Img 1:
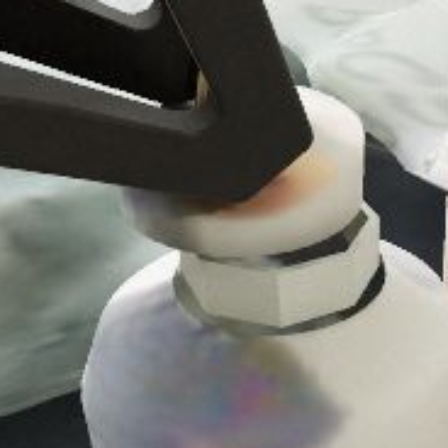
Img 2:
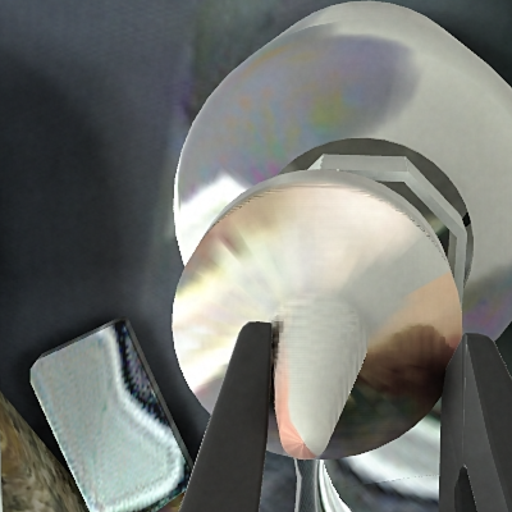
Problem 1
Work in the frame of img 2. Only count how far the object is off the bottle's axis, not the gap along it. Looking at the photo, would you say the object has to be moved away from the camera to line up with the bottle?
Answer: No
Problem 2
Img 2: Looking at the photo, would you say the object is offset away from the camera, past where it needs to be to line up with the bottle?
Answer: Yes
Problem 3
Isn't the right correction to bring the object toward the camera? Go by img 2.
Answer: Yes
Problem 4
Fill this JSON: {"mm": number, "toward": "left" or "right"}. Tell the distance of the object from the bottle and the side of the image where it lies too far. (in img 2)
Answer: {"mm": 5.4, "toward": "left"}
